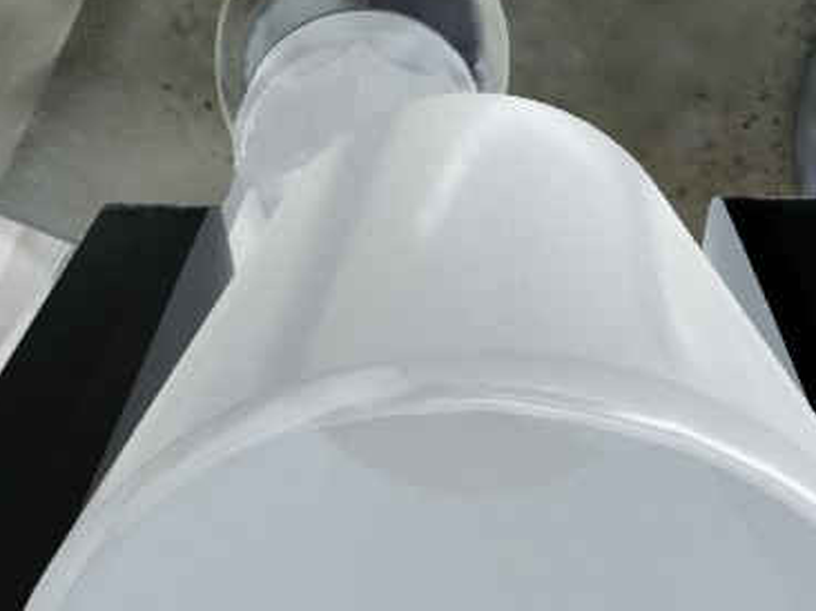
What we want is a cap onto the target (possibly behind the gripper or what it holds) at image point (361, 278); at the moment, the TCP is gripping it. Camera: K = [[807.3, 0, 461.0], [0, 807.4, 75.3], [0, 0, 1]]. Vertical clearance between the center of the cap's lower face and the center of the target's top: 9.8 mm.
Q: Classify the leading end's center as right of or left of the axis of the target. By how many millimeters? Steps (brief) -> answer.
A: Leading end at (473, 307), target at (361, 278)
Gap along the axis ≈ 9.8 mm
Pushed straight on, it lands at (461, 246)
Its miss has a component of 102.2 px right
Scale that way ≈ 10.74 px/mm
Offset = 102.2 / 10.74 = 9.5 mm
Final answer: 9.5 mm right
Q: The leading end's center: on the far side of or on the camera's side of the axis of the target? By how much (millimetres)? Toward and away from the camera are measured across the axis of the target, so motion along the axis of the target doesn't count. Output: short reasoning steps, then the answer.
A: Leading end at (473, 307), target at (361, 278)
Gap along the axis ≈ 9.8 mm
Pushed straight on, it lands at (461, 246)
Its miss has a component of 22.6 px towards the camera
Scale that way ≈ 9.34 px/mm
Offset = 22.6 / 9.34 = 2.4 mm
Final answer: 2.4 mm to the camera's side
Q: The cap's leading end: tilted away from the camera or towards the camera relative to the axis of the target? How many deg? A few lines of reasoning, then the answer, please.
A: If it were straight, the cap would be seen about 35° from end-on
It's seen about 25° from end-on
Its tail end leans 35 - 25 = 10° towards the camera, so its leading end points away from the camera
Final answer: 10° away
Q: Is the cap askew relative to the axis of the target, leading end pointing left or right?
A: Right
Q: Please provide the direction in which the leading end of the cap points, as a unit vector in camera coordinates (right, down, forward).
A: [0.01, -0.15, 0.99]
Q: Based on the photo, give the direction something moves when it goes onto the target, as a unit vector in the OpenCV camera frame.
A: [-0.10, -0.32, 0.94]
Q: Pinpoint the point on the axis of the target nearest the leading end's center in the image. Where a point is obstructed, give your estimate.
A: (359, 345)
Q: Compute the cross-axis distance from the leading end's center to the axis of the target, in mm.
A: 9.8
